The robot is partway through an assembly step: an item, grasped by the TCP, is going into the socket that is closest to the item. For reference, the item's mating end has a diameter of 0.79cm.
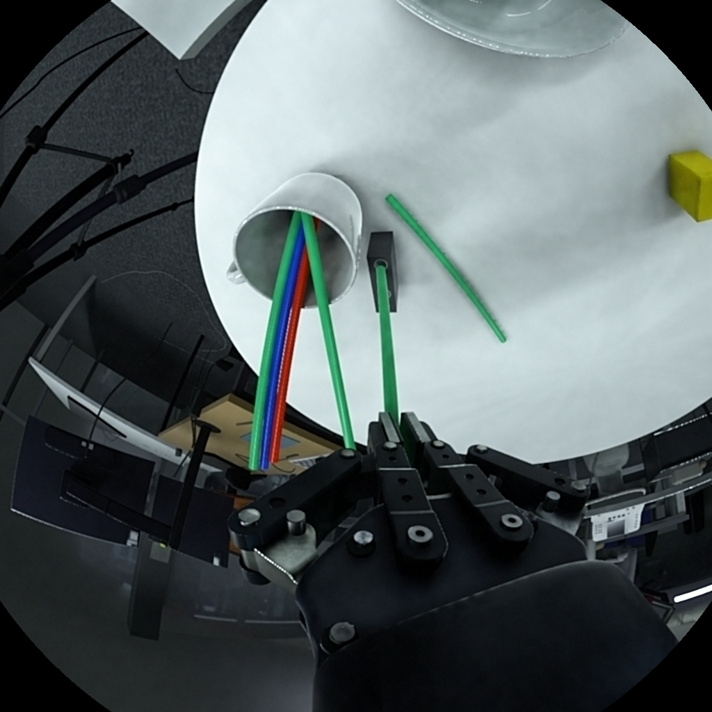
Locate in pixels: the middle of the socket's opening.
[380, 265]

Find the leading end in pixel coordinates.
[380, 269]

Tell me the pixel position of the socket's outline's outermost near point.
[381, 260]

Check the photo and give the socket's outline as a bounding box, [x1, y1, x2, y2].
[374, 260, 386, 269]

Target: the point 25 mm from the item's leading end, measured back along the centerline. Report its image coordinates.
[382, 288]

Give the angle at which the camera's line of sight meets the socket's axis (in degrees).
37

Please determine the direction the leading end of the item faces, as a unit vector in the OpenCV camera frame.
[0.01, -0.82, 0.58]

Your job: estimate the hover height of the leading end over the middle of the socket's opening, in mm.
6.0

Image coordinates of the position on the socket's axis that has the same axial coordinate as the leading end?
[380, 269]

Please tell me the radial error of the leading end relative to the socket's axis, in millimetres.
0.3
